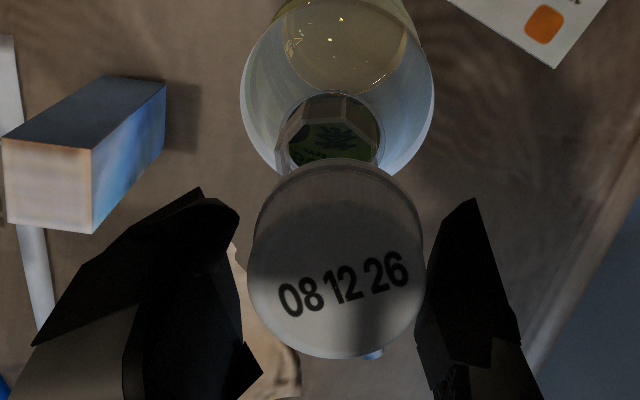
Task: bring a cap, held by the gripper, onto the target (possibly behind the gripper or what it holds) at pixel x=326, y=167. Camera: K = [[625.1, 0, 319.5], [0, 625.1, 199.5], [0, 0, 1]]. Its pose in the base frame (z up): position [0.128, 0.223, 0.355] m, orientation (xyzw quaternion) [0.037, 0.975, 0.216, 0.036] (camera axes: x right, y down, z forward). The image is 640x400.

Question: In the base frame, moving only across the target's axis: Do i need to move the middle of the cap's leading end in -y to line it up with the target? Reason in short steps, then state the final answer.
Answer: Move right ≈ -3.9 mm, along [-0.99, 0.16, 0.00]
Move away from the camera ≈ -0.5 mm, along [0.16, 0.99, 0.00]
y: -3.9 × 0.16 + -0.5 × 0.99 = -1.1 mm
=> yes
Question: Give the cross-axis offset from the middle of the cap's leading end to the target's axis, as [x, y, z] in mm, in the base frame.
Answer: [3.8, -1.1, 0.0]
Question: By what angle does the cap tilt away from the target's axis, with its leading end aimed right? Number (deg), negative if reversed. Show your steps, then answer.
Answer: Leading end at (338, 233)
20 mm back along its center line: (336, 283)
If it were straight, that would be at (335, 290)
The difference has a component of 0.0 px right
At about 5.97 px/mm, that's 0.0 / 5.97 = 0.0 mm
Its tail end leans asin(0.0 / 20) = 0° that way
=> 0
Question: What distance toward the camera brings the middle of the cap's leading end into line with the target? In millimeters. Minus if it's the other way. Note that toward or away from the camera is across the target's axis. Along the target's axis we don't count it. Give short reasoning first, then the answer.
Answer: Leading end at (338, 233), target at (326, 167)
Gap along the axis ≈ 32.8 mm
Pushed straight on, it lands at (342, 170)
Its miss has a component of 1.7 px away from the camera
Scale that way ≈ 3.79 px/mm
Offset = 1.7 / 3.79 = 0.4 mm
=> 0.4
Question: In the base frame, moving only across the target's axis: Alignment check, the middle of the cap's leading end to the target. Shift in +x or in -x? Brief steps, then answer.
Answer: Move right ≈ -3.9 mm, along [-0.99, 0.16, 0.00]
Move away from the camera ≈ -0.5 mm, along [0.16, 0.99, 0.00]
x: -3.9 × -0.99 + -0.5 × 0.16 = 3.8 mm
=> +x
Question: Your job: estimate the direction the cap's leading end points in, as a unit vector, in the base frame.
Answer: [0.01, 0.06, -1.00]
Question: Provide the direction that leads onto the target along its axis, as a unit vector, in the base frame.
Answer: [0.00, 0.00, -1.00]
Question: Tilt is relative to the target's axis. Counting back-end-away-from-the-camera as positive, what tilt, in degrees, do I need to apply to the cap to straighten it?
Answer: 3 degrees
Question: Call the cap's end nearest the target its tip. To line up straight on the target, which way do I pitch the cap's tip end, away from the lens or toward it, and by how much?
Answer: Toward the lens, 3°
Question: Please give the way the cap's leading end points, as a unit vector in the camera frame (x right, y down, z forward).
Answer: [0.05, -0.37, 0.93]
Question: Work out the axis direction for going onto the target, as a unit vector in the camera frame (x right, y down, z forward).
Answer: [0.05, -0.42, 0.90]
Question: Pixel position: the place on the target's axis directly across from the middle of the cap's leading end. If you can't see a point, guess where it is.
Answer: (319, 230)
